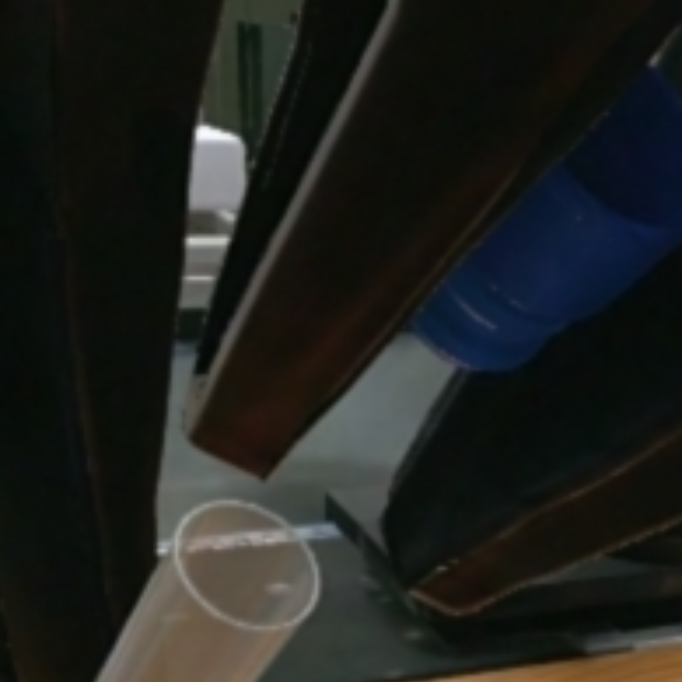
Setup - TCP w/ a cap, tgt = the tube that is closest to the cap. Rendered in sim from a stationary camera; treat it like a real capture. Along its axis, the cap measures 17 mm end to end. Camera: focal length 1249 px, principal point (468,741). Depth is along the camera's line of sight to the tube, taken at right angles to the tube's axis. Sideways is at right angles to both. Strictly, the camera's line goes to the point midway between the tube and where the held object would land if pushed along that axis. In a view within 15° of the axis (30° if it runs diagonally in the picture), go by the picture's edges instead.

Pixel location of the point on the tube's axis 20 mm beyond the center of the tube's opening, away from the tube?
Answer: (354,399)
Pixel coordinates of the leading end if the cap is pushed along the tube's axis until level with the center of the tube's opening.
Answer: (287,555)
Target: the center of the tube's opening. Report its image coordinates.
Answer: (249,564)
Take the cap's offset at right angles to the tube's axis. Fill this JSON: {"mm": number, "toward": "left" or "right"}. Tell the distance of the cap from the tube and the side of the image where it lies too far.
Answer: {"mm": 2.1, "toward": "right"}
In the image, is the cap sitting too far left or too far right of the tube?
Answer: Right
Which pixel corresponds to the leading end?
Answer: (457,304)
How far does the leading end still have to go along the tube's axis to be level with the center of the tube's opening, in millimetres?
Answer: 28.8 mm
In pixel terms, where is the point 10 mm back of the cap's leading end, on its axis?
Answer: (548,208)
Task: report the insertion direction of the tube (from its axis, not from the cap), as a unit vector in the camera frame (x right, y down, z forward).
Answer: [-0.49, 0.44, 0.75]
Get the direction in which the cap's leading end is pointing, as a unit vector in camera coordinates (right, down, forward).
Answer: [-0.53, 0.26, 0.81]
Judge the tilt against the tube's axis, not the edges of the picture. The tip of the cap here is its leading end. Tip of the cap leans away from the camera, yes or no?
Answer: Yes
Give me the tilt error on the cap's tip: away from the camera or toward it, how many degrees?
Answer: Away from the camera, 8.8°
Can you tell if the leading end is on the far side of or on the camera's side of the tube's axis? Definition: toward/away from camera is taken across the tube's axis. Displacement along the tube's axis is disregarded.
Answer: far side
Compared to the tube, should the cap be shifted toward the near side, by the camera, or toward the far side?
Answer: Toward the near side, 3.0 mm.
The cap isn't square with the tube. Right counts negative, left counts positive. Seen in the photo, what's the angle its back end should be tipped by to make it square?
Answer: 6.8°
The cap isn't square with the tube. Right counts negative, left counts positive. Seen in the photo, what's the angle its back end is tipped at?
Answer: -6.8°
